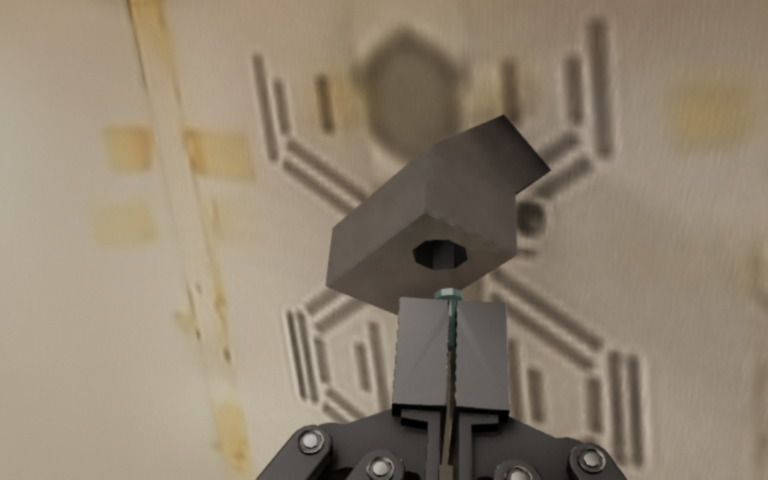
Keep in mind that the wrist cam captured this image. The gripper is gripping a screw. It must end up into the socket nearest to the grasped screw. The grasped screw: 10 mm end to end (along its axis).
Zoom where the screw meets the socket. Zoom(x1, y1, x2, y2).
zoom(390, 220, 550, 380)
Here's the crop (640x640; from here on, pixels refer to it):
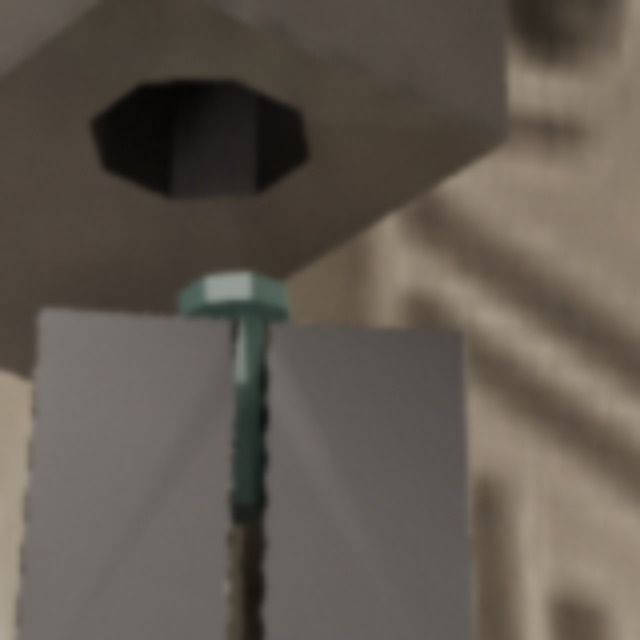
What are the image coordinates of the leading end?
(233, 288)
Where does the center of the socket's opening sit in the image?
(200, 140)
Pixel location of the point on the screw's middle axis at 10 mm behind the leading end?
(244, 514)
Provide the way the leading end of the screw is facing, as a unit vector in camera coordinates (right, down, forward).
[0.00, -0.87, 0.50]
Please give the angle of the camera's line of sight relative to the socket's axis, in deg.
56
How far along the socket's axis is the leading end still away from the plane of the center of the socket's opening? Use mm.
7.2 mm
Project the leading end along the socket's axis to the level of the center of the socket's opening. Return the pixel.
(237, 144)
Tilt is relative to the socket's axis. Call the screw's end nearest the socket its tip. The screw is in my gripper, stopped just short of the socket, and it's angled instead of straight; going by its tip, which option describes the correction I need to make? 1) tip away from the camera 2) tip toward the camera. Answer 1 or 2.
1
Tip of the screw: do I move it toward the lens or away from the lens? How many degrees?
Away from the lens, 5°
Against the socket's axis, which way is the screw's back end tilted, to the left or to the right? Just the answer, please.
Right
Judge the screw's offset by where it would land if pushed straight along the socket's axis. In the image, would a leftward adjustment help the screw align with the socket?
Yes
